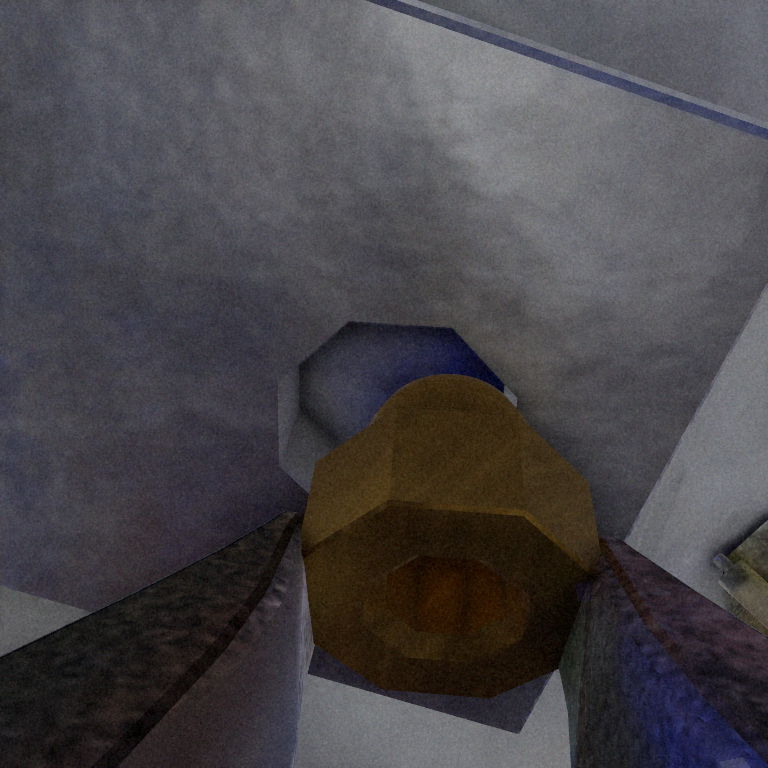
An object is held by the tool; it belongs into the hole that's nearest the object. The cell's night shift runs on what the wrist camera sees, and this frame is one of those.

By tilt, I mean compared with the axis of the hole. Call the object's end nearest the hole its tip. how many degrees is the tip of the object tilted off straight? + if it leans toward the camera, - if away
+11°
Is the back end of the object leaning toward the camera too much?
No
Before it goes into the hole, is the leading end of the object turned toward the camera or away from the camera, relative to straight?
toward
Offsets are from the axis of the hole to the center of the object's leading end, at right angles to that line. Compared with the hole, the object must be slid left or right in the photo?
Left
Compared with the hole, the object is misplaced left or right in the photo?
Right
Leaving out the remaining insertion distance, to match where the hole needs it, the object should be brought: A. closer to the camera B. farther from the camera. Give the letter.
B
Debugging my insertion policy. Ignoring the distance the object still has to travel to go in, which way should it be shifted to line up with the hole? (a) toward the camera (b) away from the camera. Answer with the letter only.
b
